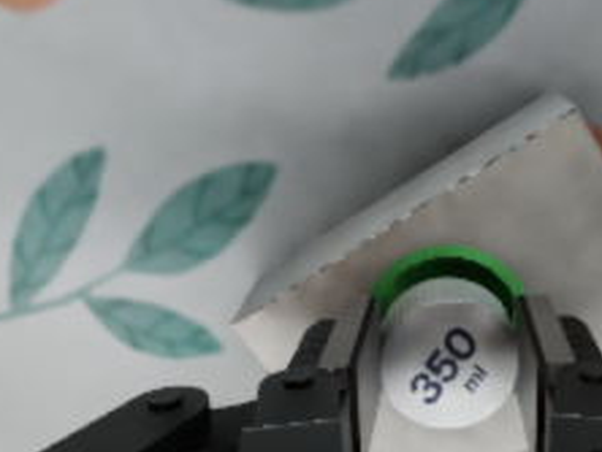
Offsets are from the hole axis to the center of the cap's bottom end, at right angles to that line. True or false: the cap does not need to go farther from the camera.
True
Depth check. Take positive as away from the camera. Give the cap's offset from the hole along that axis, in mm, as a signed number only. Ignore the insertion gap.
+3
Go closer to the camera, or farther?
Closer.
